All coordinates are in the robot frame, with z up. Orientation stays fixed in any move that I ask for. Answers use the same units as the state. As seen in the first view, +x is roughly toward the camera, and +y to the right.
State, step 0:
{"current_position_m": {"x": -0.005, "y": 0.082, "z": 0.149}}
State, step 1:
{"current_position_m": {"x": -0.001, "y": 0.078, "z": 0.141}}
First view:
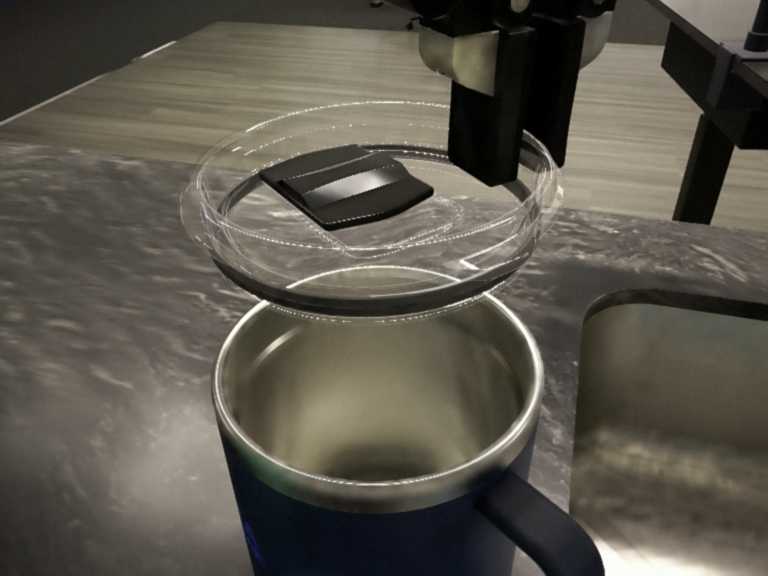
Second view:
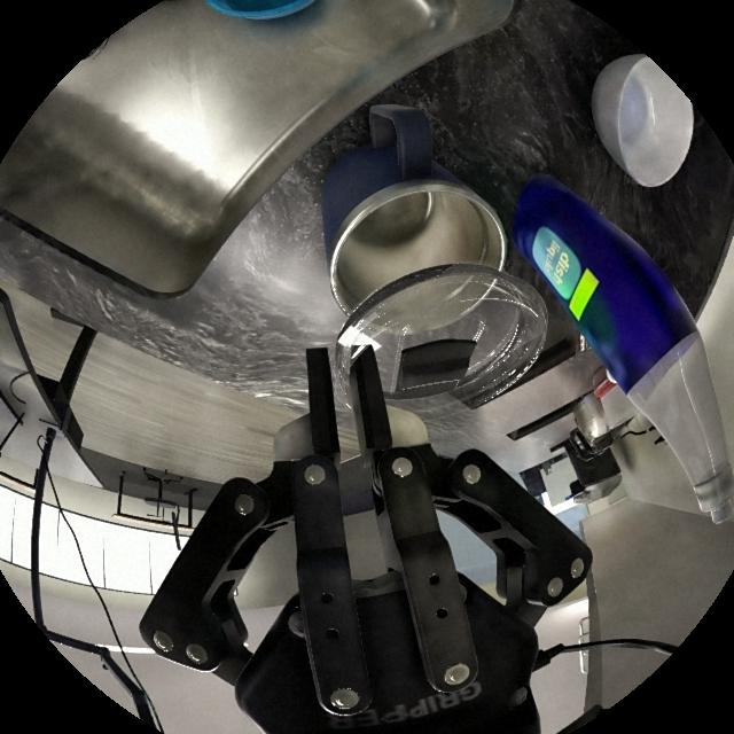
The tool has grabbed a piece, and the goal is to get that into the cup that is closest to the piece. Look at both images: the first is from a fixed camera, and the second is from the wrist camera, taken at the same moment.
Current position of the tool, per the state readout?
{"x": -0.001, "y": 0.078, "z": 0.141}

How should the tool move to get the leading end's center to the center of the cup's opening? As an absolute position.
{"x": 0.008, "y": 0.079, "z": 0.107}
